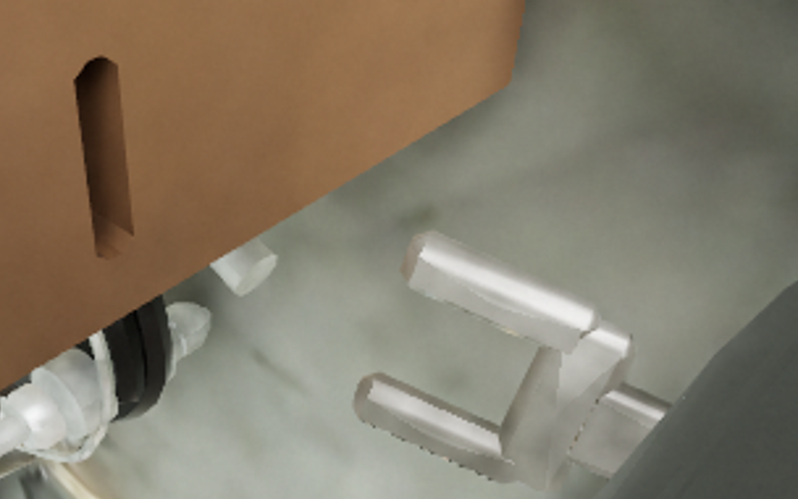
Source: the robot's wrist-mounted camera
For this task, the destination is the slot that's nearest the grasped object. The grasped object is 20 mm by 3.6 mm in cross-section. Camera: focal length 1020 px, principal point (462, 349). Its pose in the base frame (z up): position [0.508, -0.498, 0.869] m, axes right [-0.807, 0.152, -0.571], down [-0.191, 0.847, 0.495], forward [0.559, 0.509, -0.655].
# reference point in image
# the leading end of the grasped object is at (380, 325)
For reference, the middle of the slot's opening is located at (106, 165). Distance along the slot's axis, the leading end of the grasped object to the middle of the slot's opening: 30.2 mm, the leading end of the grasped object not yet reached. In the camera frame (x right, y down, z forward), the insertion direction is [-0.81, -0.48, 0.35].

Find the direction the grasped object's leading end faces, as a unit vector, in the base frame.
[0.82, -0.48, 0.30]

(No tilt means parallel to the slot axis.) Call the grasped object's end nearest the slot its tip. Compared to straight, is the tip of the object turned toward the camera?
Yes

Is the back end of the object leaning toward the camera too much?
No
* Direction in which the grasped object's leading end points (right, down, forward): [-0.91, -0.41, 0.02]

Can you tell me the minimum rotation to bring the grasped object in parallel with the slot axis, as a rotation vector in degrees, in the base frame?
[6, 17, 9]

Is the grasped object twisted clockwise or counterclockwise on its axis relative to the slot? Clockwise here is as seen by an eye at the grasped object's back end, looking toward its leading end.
Clockwise

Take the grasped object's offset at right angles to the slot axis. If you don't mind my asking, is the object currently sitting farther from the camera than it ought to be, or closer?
farther
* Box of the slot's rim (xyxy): [73, 57, 133, 259]
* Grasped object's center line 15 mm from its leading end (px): (546, 400)

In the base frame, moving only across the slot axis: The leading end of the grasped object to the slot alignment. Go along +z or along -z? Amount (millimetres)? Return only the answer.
2.1 mm +z
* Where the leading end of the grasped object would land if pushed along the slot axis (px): (126, 173)
